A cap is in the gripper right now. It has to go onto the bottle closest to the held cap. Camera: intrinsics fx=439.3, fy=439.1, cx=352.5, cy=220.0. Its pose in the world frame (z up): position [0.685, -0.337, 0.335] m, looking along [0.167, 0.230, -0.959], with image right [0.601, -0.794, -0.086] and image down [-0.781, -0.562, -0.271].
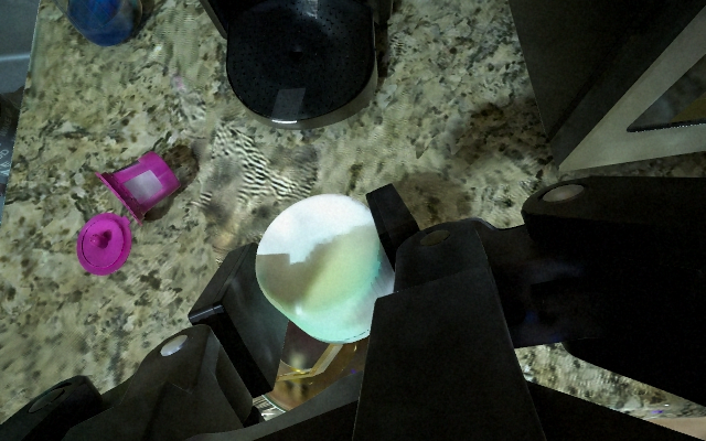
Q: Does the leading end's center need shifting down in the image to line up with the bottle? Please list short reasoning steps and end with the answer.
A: Leading end at (344, 286), bottle at (290, 333)
Gap along the axis ≈ 10.1 mm
Pushed straight on, it lands at (347, 290)
Its miss has a component of 42.8 px up in the image
Scale that way ≈ 3.48 px/mm
Offset = 42.8 / 3.48 = 12.3 mm
Final answer: Yes
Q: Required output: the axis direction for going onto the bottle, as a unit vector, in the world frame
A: [0.00, 0.00, -1.00]
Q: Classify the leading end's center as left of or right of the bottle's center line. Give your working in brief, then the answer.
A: Leading end at (344, 286), bottle at (290, 333)
Gap along the axis ≈ 10.1 mm
Pushed straight on, it lands at (347, 290)
Its miss has a component of 56.8 px right
Scale that way ≈ 3.38 px/mm
Offset = 56.8 / 3.38 = 16.8 mm
Final answer: Right
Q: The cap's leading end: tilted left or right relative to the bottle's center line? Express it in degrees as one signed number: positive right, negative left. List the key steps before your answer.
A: Leading end at (344, 286)
20 mm back along its center line: (324, 256)
If it were straight, that would be at (335, 275)
The difference has a component of 12.0 px left
At about 4.27 px/mm, that's 12.0 / 4.27 = 2.8 mm
Its tail end leans asin(2.8 / 20) = 8° that way, so its leading end points right
Final answer: 8
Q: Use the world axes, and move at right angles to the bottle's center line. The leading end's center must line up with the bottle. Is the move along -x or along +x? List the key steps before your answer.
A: Move right ≈ -16.8 mm, along [0.60, -0.80, 0.00]
Move down in the image ≈ 12.3 mm, along [-0.80, -0.60, 0.00]
x: -16.8 × 0.6 + 12.3 × -0.8 = -19.9 mm
Final answer: -x
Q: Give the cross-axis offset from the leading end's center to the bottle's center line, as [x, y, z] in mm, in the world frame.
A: [-20.0, 6.0, 0.0]
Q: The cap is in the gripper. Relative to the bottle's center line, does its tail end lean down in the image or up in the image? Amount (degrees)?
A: Up, 13°
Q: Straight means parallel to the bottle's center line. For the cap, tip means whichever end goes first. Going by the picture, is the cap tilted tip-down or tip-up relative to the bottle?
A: tip-down
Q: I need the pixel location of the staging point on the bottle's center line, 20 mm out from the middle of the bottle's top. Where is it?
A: (272, 331)
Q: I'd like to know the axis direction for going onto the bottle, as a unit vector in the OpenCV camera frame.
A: [0.09, 0.27, 0.96]
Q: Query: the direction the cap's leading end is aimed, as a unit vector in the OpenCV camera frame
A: [0.22, 0.48, 0.85]
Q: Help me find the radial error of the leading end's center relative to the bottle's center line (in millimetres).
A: 20.8 mm
